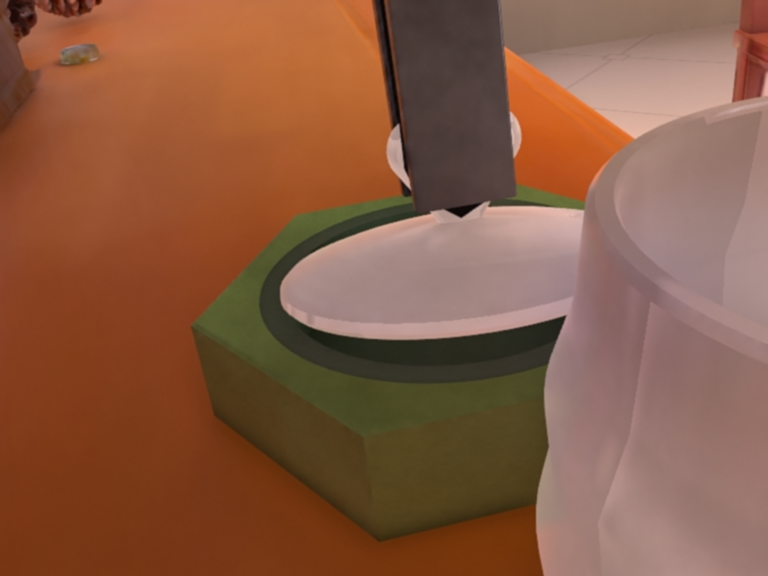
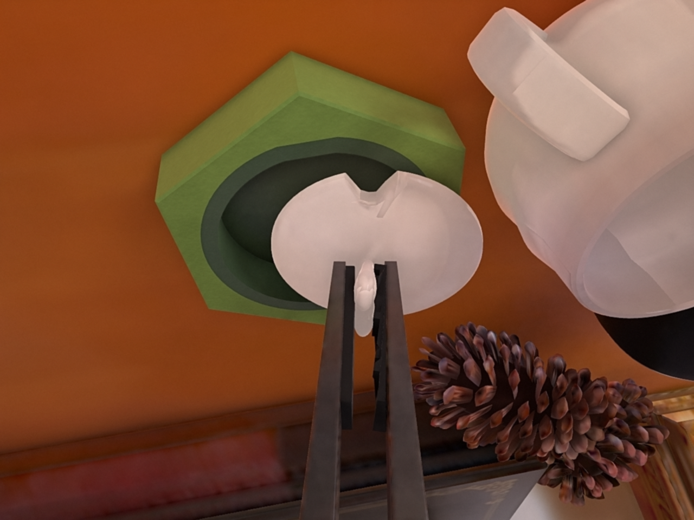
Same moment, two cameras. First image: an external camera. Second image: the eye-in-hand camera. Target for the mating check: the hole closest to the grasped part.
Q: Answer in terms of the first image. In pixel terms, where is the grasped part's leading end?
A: (460, 272)

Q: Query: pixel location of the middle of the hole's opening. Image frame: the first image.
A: (446, 272)

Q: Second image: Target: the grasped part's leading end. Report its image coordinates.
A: (375, 250)

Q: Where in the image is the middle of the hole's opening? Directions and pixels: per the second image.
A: (323, 238)

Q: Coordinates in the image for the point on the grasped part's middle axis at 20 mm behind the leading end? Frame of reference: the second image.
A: (375, 294)

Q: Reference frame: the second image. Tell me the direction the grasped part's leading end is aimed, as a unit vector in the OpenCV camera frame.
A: [0.04, -0.75, 0.66]

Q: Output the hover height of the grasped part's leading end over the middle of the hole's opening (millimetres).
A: 9.2 mm

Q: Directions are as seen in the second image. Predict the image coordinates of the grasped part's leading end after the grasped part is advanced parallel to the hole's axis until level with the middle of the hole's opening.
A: (370, 232)

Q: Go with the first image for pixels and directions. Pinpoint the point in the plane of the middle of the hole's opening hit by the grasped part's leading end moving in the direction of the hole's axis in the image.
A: (463, 309)

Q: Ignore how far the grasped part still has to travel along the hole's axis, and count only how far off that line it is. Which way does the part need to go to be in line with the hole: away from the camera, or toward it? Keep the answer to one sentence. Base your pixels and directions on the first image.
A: It needs to go away from the camera.

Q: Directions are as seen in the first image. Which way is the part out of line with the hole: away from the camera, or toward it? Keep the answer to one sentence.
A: It is out of line toward the camera.

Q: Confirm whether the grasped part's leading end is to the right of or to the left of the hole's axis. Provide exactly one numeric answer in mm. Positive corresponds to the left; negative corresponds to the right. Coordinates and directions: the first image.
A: -3.2

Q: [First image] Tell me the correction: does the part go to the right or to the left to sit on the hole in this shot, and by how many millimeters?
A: To the left, 3.2 millimeters

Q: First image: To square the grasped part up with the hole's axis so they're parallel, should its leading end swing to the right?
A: No

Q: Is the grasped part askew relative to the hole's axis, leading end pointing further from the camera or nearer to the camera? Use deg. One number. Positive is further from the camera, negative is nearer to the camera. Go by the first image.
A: -11

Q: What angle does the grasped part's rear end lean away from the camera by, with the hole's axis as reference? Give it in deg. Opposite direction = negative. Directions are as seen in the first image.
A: +11

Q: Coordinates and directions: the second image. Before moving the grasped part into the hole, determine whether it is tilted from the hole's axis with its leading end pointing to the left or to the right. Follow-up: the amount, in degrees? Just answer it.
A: Right, 12 degrees

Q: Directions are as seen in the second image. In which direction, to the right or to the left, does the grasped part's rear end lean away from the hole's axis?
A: Left
